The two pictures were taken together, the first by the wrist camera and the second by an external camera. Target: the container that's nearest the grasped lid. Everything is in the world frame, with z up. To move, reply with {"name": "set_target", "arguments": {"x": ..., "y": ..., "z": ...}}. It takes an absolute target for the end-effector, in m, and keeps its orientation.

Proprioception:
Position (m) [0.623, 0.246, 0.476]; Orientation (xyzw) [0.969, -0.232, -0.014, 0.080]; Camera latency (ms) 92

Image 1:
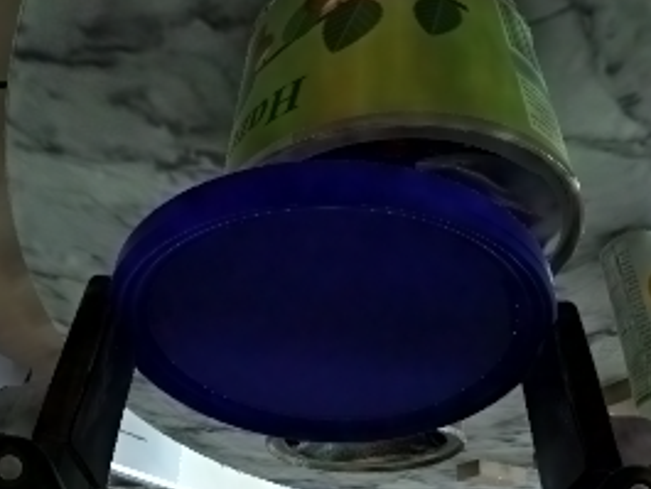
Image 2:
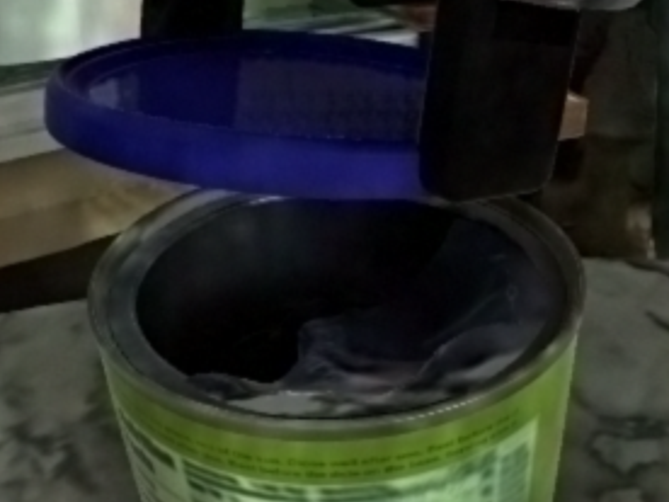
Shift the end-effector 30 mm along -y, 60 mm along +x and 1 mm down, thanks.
{"name": "set_target", "arguments": {"x": 0.683, "y": 0.216, "z": 0.475}}
